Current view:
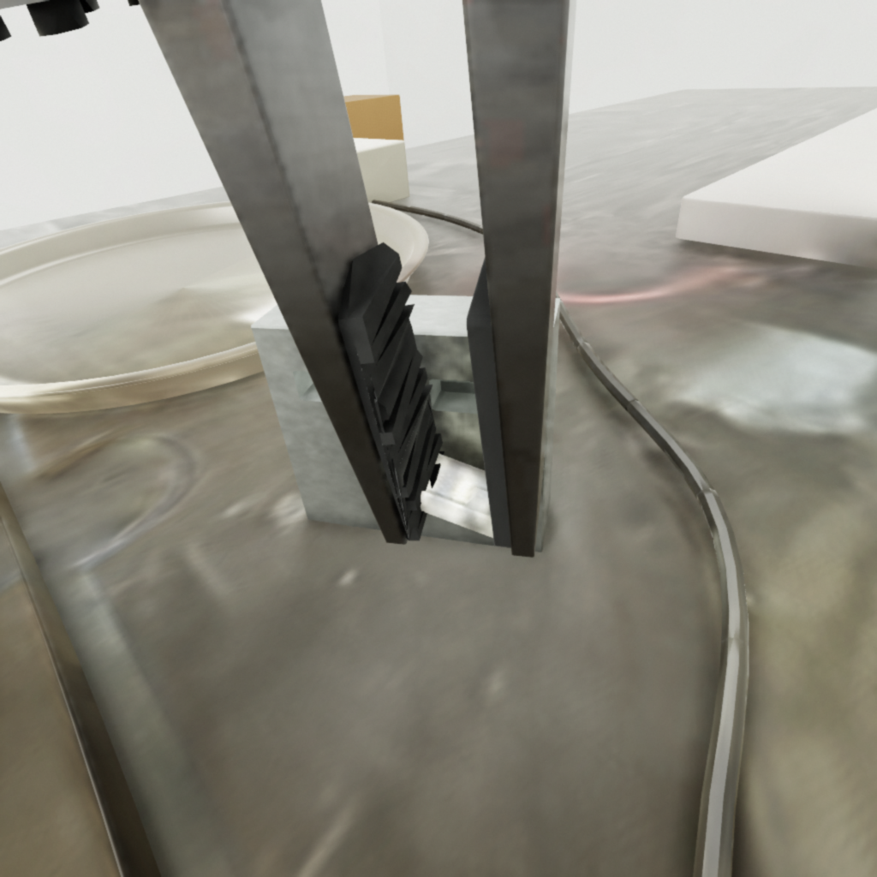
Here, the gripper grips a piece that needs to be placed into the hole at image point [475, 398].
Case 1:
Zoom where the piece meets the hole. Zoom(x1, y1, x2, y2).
zoom(410, 330, 610, 530)
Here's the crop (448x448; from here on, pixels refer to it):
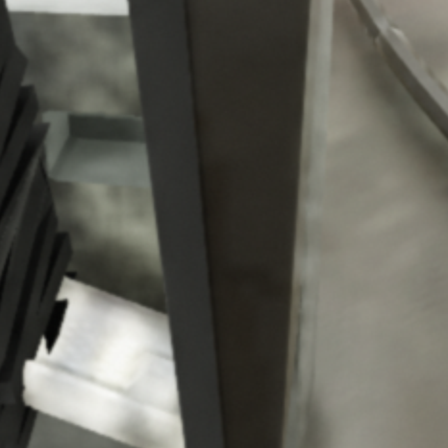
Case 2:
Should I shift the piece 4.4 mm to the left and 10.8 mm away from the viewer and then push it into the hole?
No. That move goes the wrong way. Roll the piece 21° anticlockwise, as seen from its rear end. Shift the piece 4.4 mm to the left and 10.8 mm toward the viewer. Then slide it straight in.
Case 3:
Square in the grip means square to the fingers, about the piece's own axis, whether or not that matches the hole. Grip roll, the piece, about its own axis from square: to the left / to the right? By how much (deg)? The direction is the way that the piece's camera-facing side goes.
right, 22°
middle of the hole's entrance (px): [145, 152]
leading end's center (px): [136, 318]
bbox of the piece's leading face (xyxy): [46, 268, 229, 367]
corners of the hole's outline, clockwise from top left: [41, 110], [250, 123], [250, 195], [48, 180]
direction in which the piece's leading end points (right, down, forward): [0.23, -0.58, 0.78]
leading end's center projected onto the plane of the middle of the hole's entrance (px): [157, 258]
